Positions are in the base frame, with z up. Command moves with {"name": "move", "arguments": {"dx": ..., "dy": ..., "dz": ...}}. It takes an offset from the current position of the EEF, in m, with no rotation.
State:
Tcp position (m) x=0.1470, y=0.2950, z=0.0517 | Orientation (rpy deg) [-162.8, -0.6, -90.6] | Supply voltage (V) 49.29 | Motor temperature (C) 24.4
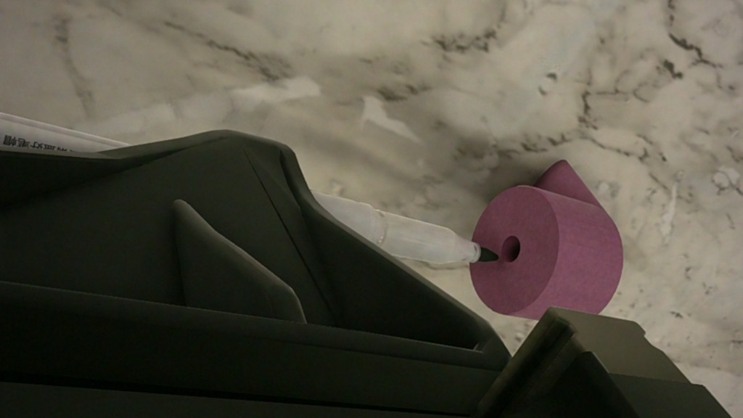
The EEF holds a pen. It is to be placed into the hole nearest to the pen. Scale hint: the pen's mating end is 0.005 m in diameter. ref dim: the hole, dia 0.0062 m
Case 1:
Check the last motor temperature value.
24.4 C
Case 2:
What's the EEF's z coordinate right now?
0.0517 m
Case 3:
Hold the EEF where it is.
{"name": "move", "arguments": {"dx": 0.0000, "dy": 0.0000, "dz": 0.0000}}
